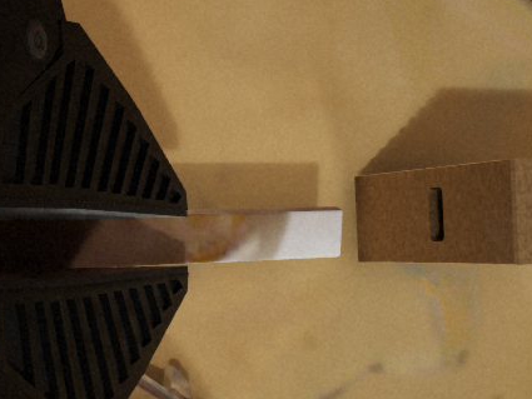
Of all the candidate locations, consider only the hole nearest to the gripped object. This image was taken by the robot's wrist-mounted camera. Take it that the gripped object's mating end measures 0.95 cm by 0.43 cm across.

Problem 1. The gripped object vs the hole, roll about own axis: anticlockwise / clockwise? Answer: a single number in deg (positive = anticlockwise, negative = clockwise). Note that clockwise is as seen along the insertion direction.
-11

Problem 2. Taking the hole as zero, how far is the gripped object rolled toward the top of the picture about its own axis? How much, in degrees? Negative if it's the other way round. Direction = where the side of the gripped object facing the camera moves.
-11

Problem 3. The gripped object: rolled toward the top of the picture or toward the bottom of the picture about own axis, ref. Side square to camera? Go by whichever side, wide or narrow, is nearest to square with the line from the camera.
down

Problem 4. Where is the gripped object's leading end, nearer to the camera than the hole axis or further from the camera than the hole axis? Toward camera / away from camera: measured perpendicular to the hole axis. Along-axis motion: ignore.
further

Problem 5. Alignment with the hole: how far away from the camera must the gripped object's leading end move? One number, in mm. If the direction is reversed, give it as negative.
-2.9

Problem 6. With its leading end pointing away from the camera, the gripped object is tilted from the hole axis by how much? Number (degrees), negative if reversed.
-1

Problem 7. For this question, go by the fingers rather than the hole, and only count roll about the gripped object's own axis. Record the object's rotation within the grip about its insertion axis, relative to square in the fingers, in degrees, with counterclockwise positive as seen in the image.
-11°

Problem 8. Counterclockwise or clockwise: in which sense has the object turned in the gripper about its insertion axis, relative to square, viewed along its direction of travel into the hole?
Clockwise

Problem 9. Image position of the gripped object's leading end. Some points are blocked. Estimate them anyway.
(336, 231)

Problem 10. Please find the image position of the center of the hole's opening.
(436, 214)

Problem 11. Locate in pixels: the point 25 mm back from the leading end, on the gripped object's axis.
(207, 236)

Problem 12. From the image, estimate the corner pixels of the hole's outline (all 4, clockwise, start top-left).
(428, 188), (441, 186), (444, 241), (430, 241)

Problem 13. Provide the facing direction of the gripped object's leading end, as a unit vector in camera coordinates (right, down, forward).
[0.81, -0.03, 0.58]

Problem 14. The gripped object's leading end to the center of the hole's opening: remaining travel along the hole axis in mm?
20.2 mm

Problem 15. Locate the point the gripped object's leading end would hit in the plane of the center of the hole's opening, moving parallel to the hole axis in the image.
(429, 227)
